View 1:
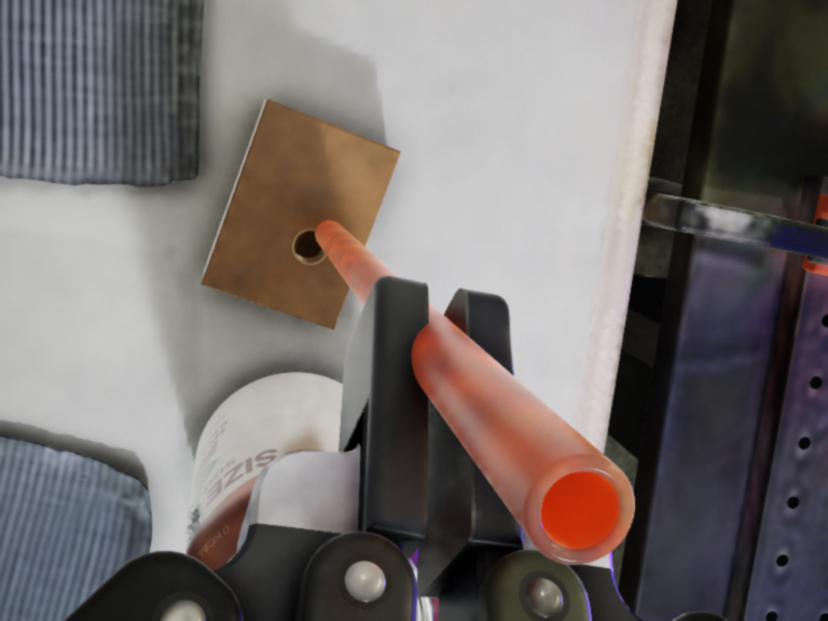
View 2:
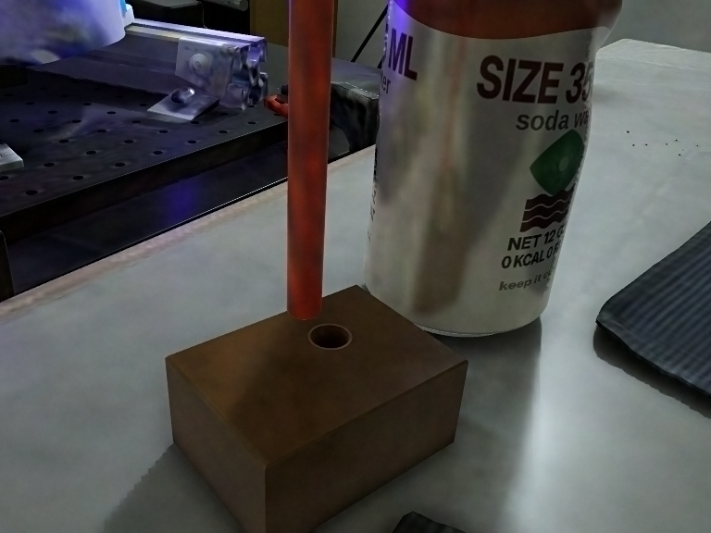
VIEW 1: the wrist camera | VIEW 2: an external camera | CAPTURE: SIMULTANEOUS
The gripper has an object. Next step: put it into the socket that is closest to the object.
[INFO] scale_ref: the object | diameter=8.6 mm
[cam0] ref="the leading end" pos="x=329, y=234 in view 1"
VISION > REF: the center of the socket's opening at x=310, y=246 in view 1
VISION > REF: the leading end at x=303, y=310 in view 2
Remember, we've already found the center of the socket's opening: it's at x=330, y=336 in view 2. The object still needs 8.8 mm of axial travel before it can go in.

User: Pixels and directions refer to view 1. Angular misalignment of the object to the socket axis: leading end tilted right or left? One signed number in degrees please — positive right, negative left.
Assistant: 0.6

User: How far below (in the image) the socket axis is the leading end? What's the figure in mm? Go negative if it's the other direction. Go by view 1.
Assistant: -4.8

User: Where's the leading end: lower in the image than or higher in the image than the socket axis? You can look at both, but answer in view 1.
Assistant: higher

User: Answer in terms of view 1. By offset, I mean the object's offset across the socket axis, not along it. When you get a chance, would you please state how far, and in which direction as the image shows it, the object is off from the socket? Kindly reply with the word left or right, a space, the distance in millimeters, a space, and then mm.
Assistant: right 5.0 mm

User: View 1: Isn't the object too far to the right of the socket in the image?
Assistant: Yes

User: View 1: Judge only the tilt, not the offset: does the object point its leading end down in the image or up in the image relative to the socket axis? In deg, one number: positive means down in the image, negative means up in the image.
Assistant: 1.4

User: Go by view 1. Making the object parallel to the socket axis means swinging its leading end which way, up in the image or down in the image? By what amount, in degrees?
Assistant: up, 1.4°
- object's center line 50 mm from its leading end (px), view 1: x=345, y=252
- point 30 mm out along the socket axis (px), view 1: x=318, y=260
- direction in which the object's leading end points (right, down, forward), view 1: [-0.17, -0.17, 0.97]
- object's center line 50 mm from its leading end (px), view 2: x=308, y=113
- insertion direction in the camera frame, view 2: [-0.06, 0.87, 0.50]
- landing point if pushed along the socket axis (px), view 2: x=303, y=339
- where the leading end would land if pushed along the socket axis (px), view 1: x=326, y=231

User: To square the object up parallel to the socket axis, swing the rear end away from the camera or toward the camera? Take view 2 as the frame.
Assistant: away

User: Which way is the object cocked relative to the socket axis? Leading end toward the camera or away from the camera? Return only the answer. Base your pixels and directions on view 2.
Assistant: away
